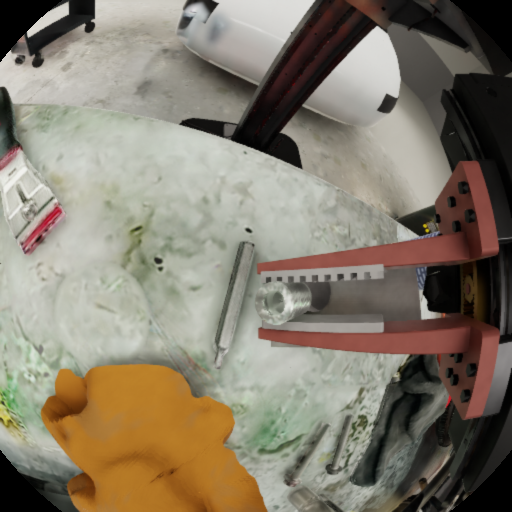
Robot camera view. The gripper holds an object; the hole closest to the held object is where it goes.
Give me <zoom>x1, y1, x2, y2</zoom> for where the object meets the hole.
<zoom>250, 230, 370, 350</zoom>
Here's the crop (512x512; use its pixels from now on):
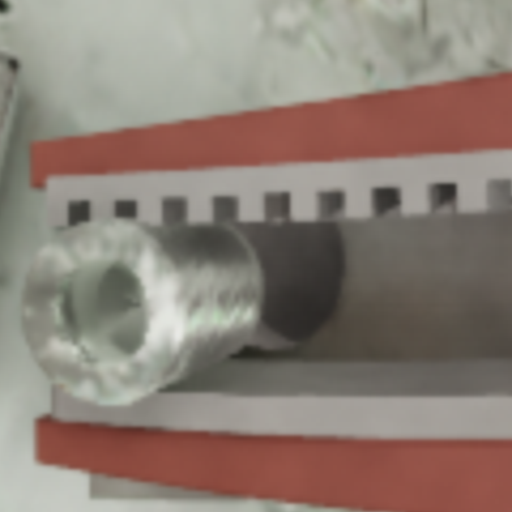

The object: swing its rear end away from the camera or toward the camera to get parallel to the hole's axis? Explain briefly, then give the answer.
If it were straight, the object would be seen about 24° from end-on
It's seen about 17° from end-on
Its rear end leans 24 - 17 = 7° toward the camera, so its leading end points away from the camera
=> Away

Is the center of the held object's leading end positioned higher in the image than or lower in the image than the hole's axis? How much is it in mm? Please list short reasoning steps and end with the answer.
Leading end at [203, 290], hole at [271, 263]
Gap along the axis ≈ 12.1 mm
Pushed straight in, it lands at [248, 292]
Its miss has a component of 31.2 px down in the image
Scale that way ≈ 9.26 px/mm
Offset = 31.2 / 9.26 = 3.4 mm
=> 3.4 mm lower

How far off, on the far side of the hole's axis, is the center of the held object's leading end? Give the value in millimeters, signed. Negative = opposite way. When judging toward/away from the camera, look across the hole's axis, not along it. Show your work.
Leading end at [203, 290], hole at [271, 263]
Gap along the axis ≈ 12.1 mm
Pushed straight in, it lands at [248, 292]
Its miss has a component of 19.4 px away from the camera
Scale that way ≈ 8.57 px/mm
Offset = 19.4 / 8.57 = 2.3 mm
=> 2.3

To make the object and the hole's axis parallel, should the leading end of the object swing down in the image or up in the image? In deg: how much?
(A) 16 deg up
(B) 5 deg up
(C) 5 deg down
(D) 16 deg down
C

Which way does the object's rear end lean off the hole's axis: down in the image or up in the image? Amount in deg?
5 deg down

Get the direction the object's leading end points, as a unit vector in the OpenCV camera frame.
[0.46, 0.11, 0.88]

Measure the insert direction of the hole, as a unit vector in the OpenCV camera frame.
[0.57, 0.19, 0.80]

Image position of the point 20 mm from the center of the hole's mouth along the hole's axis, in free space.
[193, 252]

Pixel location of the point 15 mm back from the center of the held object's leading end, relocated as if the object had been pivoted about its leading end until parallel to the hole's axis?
[128, 285]

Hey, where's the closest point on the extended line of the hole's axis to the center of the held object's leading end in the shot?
[228, 257]
